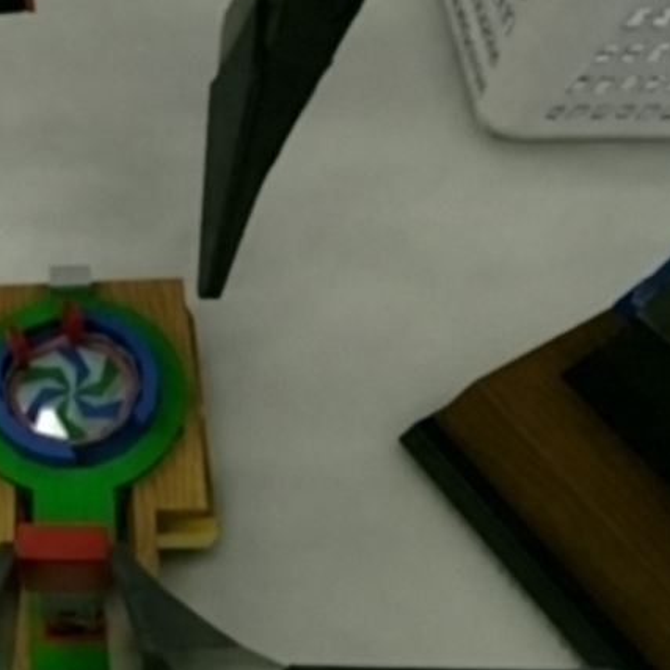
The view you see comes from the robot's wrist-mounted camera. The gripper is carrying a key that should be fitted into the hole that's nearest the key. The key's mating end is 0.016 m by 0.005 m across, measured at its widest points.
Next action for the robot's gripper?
Swing the key's upper end 10.1° down in the image, pivoting on its leading end. Shift the key 2.5 mm right and 1.7 mm down in the image. Then push it straight in.
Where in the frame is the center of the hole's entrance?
(75,624)
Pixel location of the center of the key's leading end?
(67,616)
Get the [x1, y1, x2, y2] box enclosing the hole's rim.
[48, 613, 104, 635]
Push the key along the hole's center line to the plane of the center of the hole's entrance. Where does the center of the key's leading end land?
(67,619)
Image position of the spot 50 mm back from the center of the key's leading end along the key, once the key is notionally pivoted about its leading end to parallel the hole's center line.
(59,580)
